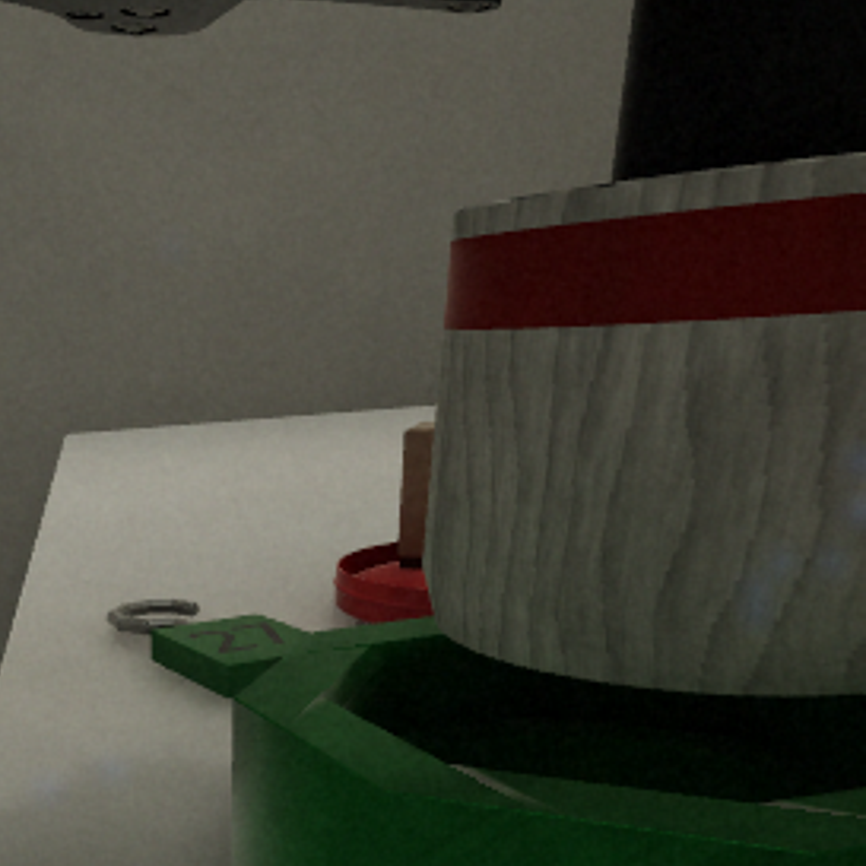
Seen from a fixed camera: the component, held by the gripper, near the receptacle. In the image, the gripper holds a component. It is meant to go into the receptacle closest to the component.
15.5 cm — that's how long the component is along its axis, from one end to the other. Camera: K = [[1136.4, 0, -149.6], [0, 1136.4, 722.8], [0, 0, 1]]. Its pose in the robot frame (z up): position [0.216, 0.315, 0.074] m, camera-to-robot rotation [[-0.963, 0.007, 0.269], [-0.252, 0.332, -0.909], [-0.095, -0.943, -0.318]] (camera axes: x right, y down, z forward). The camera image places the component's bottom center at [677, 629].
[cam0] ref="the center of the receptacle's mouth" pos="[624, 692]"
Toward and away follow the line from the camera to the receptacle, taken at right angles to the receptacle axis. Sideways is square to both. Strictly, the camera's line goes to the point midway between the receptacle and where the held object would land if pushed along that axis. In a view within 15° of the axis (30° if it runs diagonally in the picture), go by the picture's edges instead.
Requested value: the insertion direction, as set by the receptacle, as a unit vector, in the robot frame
[0.00, 0.00, -1.00]

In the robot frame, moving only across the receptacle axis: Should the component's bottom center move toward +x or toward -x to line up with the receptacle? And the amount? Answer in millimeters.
+x, 6.4 mm

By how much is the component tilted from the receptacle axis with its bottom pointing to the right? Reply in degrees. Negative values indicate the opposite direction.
-1

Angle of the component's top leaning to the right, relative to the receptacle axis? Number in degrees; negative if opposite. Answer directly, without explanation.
1

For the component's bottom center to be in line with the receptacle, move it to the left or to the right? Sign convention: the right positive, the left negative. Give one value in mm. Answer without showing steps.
-4.0

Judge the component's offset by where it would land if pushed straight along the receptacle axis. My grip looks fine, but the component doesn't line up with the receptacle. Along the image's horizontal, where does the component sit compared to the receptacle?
To the right of it.

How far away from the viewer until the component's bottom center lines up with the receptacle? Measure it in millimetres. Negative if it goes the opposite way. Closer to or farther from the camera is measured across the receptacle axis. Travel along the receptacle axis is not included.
-7.5

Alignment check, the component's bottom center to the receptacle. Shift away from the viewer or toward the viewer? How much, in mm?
Toward, 7.5 mm
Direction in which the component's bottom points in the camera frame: [0.08, 0.94, 0.33]
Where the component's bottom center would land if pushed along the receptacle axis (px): [670, 676]
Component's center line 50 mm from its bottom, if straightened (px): [746, 137]
